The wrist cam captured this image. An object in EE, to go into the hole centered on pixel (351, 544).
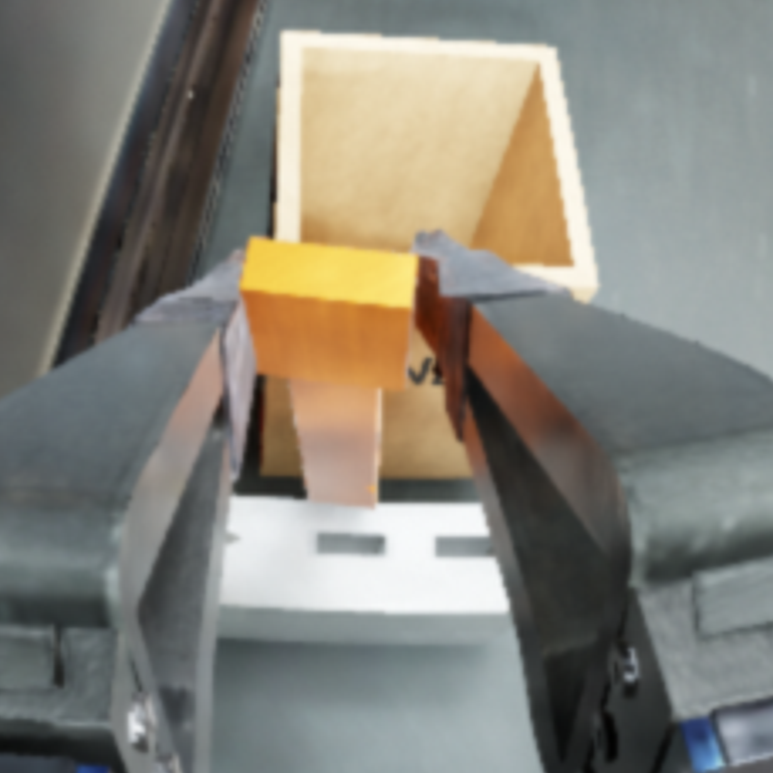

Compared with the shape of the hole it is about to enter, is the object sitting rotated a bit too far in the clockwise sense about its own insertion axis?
Yes
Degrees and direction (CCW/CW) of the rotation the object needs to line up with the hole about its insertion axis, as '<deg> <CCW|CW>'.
7 CCW
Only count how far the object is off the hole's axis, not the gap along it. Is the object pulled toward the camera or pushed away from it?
pushed
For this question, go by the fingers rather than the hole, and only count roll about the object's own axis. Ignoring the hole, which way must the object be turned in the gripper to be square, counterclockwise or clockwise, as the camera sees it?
It must be turned counterclockwise in the gripper.
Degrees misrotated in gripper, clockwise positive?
+11°
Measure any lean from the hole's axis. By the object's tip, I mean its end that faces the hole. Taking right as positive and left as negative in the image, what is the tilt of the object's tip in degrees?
6°
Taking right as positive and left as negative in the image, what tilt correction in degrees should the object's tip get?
-6°
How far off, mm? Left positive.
5.2 mm
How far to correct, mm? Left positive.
-5.2 mm
